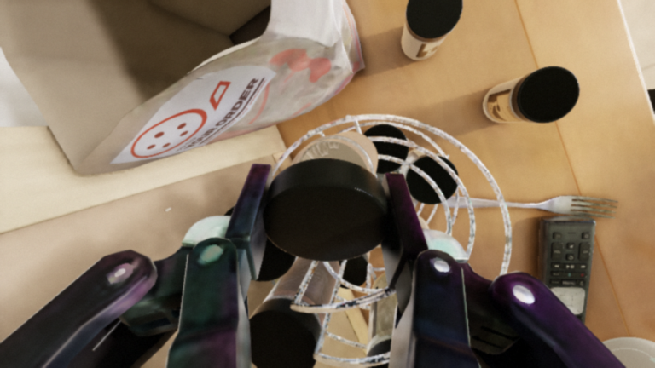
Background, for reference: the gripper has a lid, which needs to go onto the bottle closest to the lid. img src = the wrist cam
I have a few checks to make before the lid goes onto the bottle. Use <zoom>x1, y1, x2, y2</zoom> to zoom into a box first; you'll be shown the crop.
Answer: <zoom>230, 90, 460, 320</zoom>
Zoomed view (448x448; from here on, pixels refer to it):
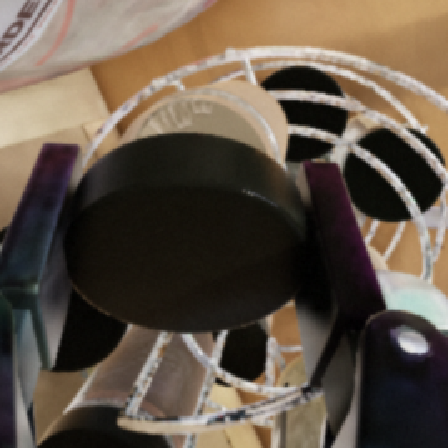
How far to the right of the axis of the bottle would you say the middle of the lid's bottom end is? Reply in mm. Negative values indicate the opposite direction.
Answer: 4.6
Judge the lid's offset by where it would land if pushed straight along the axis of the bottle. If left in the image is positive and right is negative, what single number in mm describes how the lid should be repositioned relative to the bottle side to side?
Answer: +4.6 mm
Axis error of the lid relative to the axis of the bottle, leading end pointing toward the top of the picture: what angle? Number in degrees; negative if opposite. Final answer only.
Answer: 32
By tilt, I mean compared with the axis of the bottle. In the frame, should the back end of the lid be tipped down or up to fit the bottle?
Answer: up
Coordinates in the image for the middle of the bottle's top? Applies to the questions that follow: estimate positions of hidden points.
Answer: (199, 170)
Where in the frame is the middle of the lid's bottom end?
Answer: (187, 220)
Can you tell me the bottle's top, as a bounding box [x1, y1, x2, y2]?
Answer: [132, 100, 269, 236]
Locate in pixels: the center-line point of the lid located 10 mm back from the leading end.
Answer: (186, 261)
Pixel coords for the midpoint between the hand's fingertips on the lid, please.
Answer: (189, 187)
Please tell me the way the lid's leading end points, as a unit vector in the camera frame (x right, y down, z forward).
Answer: [0.02, -0.70, 0.72]
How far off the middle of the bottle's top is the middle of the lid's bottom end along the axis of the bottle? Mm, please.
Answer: Can't tell exactly from nearly end-on: probably 26 to 42 mm. A side view would settle it.
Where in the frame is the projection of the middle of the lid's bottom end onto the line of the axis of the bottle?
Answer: (165, 204)
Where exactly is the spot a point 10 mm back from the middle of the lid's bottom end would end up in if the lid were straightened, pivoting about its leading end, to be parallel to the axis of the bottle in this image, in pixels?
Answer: (176, 235)
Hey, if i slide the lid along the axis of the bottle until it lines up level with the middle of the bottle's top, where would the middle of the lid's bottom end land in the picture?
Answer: (216, 181)
